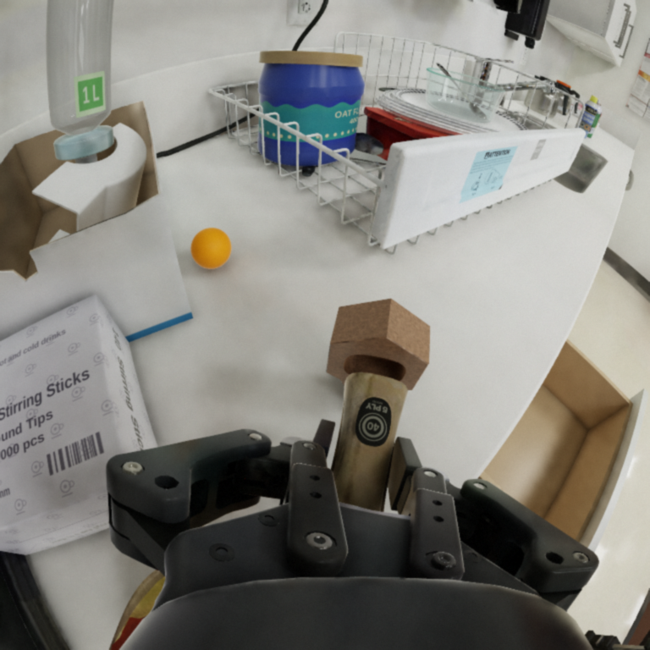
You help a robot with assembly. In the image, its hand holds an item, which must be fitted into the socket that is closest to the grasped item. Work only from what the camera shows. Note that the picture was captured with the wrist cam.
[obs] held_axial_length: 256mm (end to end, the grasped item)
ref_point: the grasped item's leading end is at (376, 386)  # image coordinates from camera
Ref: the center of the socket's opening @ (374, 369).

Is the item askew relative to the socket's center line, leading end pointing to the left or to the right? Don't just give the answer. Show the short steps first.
Leading end at (376, 386)
50 mm back along its center line: (358, 472)
If it were straight, that would be at (361, 476)
The difference has a component of 4.4 px to the left
At about 2.15 px/mm, that's 4.4 / 2.15 = 2.0 mm
Its back end leans asin(2.0 / 50) = 2° that way, so its leading end points to the right
Final answer: right
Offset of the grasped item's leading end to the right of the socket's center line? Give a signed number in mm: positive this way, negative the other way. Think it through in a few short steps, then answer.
Leading end at (376, 386), socket at (374, 369)
Gap along the axis ≈ 13.5 mm
Pushed straight in, it lands at (379, 365)
Its miss has a component of 4.4 px to the right
Scale that way ≈ 1.77 px/mm
Offset = 4.4 / 1.77 = 2.5 mm
Final answer: 2.5
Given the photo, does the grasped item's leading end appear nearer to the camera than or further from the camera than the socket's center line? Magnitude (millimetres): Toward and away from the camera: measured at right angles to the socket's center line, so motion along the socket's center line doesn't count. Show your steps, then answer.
Leading end at (376, 386), socket at (374, 369)
Gap along the axis ≈ 13.5 mm
Pushed straight in, it lands at (379, 365)
Its miss has a component of 4.3 px nearer to the camera
Scale that way ≈ 0.93 px/mm
Offset = 4.3 / 0.93 = 4.6 mm
Final answer: 4.6 mm nearer
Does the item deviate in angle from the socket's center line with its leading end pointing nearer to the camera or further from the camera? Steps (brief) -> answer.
Leading end at (376, 386)
50 mm back along its center line: (358, 472)
If it were straight, that would be at (361, 476)
The difference has a component of 3.3 px nearer to the camera
At about 0.48 px/mm, that's 3.3 / 0.48 = 6.9 mm
Its back end leans asin(6.9 / 50) = 8° that way, so its leading end points further from the camera
Final answer: further
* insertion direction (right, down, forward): [0.21, -0.77, 0.60]
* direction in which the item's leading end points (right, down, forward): [0.25, -0.67, 0.69]
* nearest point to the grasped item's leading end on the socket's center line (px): (371, 389)
